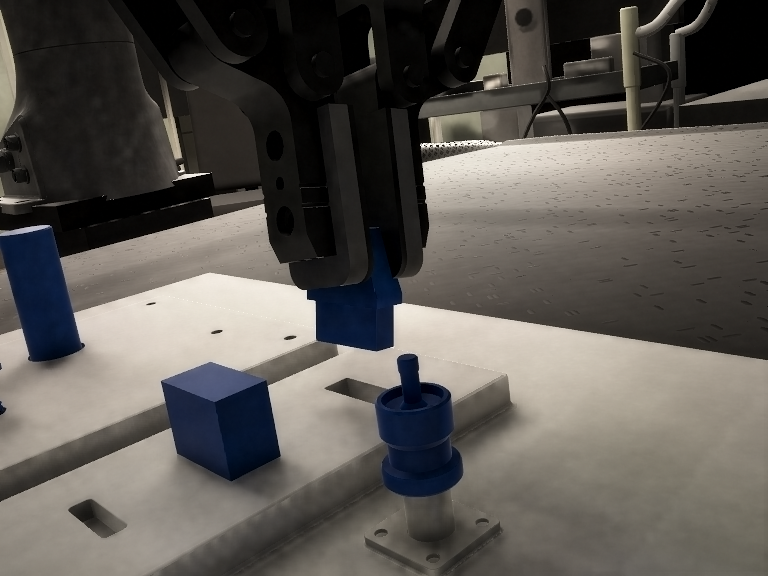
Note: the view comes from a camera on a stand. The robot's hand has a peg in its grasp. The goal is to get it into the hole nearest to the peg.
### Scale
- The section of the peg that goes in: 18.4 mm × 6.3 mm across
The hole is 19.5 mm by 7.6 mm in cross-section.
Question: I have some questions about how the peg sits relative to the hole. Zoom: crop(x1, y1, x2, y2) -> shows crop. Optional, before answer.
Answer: crop(240, 280, 450, 490)
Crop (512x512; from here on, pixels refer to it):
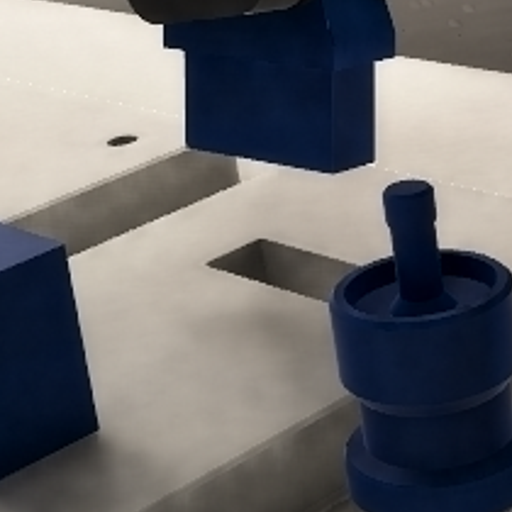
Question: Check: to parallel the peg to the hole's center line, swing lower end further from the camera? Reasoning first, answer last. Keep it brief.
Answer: If it were straight, the peg would be seen about 72° from end-on
It's seen about 77° from end-on
Its tail end leans 77 - 72 = 5° further from the camera, so its lower end points nearer to the camera
Final answer: yes
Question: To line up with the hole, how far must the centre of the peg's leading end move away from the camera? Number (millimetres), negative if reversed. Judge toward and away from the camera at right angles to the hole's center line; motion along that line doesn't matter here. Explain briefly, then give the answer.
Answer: Lower end at (278, 154), hole at (296, 269)
Gap along the axis ≈ 11.6 mm
Pushed straight in, it lands at (296, 268)
Its miss has a component of 0.8 px further from the camera
Scale that way ≈ 3.93 px/mm
Offset = 0.8 / 3.93 = 0.2 mm
Final answer: -0.2
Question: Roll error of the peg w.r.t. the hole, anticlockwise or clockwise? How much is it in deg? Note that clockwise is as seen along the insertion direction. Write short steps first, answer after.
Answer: Across its lower end, its midline runs from (207, 142) to (354, 168)
Matched to the hole, that would run from (217, 139) to (344, 170)
So it's rolled about 9° anticlockwise
Final answer: anticlockwise, 9°
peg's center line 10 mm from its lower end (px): (277, 50)
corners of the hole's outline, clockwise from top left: (203, 263), (260, 237), (395, 274), (336, 304)
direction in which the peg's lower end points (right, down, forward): [0.00, 0.99, 0.15]
